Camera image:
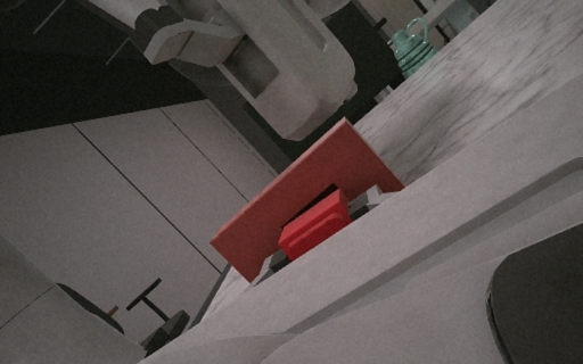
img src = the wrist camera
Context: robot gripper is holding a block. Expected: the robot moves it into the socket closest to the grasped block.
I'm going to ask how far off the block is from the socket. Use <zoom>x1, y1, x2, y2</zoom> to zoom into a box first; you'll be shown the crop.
<zoom>250, 150, 450, 350</zoom>
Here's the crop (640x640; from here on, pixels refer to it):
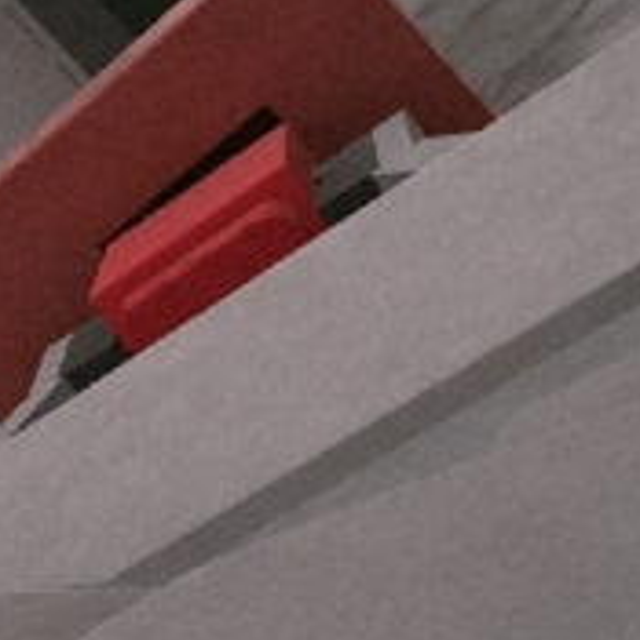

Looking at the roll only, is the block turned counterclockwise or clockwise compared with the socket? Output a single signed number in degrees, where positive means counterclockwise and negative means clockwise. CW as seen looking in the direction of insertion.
-5

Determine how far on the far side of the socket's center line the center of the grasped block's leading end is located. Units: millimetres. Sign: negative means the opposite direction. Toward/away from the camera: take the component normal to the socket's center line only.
1.5

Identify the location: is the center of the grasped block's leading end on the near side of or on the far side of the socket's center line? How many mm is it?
Far side, 1.5 mm

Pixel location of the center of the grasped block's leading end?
(262, 269)

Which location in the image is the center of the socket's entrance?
(255, 257)

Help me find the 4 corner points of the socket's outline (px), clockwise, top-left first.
(96, 246), (265, 103), (419, 269), (246, 402)

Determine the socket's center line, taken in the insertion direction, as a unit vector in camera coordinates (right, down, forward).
[0.11, -0.25, 0.96]

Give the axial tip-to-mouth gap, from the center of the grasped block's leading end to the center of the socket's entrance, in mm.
0.7 mm

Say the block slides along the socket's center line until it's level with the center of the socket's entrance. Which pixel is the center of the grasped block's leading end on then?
(262, 268)

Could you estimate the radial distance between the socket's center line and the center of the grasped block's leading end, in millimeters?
1.8 mm
